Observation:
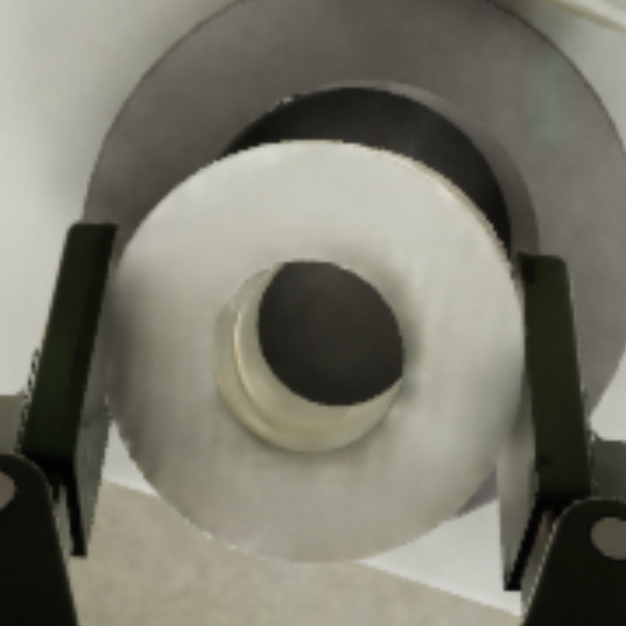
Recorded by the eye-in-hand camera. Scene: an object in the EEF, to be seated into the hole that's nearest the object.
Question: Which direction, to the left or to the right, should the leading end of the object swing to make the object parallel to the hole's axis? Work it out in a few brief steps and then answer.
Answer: Leading end at [337, 326]
30 mm back along its center line: [308, 355]
If it were straight, that would be at [361, 356]
The difference has a component of 52.8 px to the left
At about 8.32 px/mm, that's 52.8 / 8.32 = 6.3 mm
Its tail end leans asin(6.3 / 30) = 12° that way, so its leading end points to the right
=> left

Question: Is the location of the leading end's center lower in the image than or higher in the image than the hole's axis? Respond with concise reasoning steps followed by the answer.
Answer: Leading end at [337, 326], hole at [364, 260]
Gap along the axis ≈ 7.6 mm
Pushed straight in, it lands at [332, 320]
Its miss has a component of 59.9 px toward the bottom of the picture
Scale that way ≈ 6.79 px/mm
Offset = 59.9 / 6.79 = 8.8 mm
=> lower

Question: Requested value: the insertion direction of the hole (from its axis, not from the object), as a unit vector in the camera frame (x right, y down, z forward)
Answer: [-0.05, -0.13, 0.99]

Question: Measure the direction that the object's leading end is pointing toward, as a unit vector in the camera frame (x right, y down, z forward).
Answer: [0.16, -0.12, 0.98]

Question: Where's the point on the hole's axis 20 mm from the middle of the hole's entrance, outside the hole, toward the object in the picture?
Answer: [382, 270]
